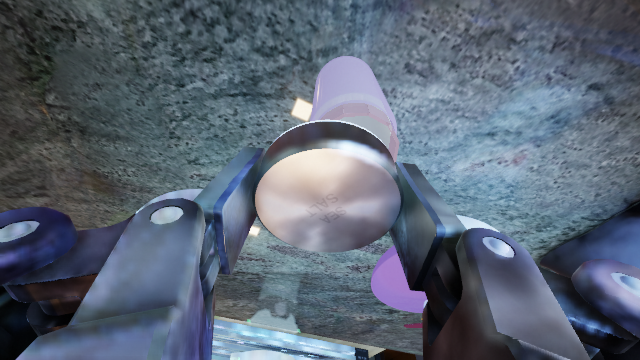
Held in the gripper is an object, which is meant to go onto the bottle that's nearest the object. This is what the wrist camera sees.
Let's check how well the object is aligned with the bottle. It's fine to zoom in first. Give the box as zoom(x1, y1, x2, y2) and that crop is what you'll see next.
zoom(220, 40, 450, 270)
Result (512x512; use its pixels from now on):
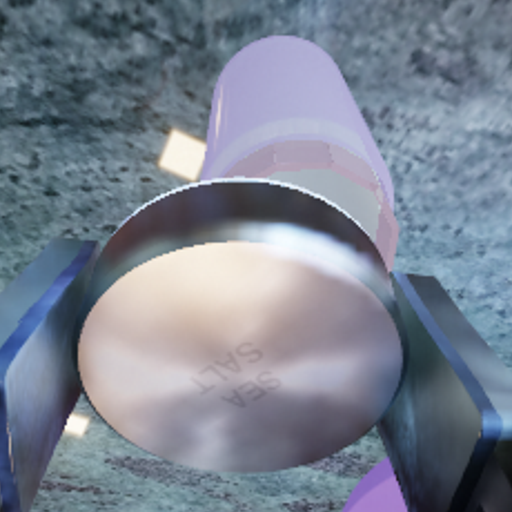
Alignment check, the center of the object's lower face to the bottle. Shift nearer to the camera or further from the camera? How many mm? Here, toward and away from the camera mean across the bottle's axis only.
7 mm further
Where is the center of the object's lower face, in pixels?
(239, 313)
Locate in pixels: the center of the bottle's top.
(299, 252)
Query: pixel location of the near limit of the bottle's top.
(296, 160)
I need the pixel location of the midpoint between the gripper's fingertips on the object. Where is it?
(237, 302)
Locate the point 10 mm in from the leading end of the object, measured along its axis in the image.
(238, 358)
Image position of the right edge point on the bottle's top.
(399, 244)
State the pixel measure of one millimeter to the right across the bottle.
5.1
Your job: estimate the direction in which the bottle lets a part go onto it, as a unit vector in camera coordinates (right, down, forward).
[0.03, -0.63, 0.78]
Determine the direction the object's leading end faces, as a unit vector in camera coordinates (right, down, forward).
[0.03, -0.63, 0.78]
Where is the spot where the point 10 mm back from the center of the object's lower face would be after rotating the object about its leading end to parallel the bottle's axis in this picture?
(238, 358)
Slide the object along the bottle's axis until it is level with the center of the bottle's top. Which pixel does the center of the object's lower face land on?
(240, 224)
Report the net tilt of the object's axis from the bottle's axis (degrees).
0
